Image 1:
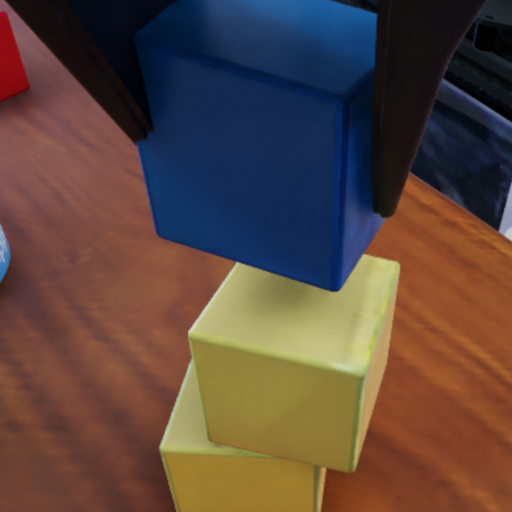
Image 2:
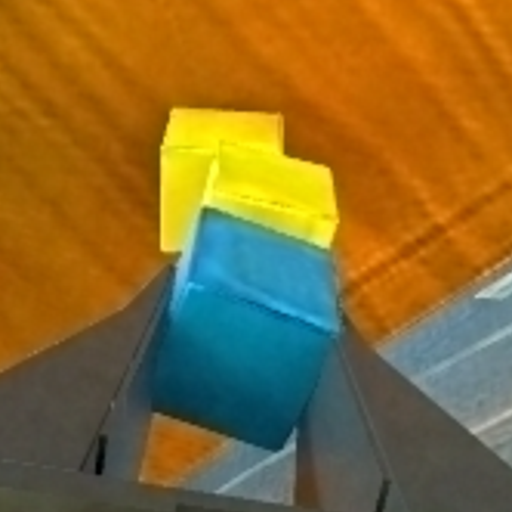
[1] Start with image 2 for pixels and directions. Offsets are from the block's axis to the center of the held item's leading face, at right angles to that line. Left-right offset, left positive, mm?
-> 2 mm

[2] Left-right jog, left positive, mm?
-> -2 mm

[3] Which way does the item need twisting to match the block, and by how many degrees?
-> Counterclockwise, 8°

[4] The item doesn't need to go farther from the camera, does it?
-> Yes, it does.

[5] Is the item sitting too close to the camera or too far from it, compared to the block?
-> Too close

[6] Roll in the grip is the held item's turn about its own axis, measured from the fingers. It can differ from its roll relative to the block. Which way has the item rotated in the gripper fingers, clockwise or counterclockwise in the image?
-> Clockwise

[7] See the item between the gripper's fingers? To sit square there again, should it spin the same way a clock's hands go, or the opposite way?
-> It should spin the opposite way to a clock's hands, by 12°.

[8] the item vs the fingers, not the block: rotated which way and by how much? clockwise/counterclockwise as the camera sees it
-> clockwise, 12°
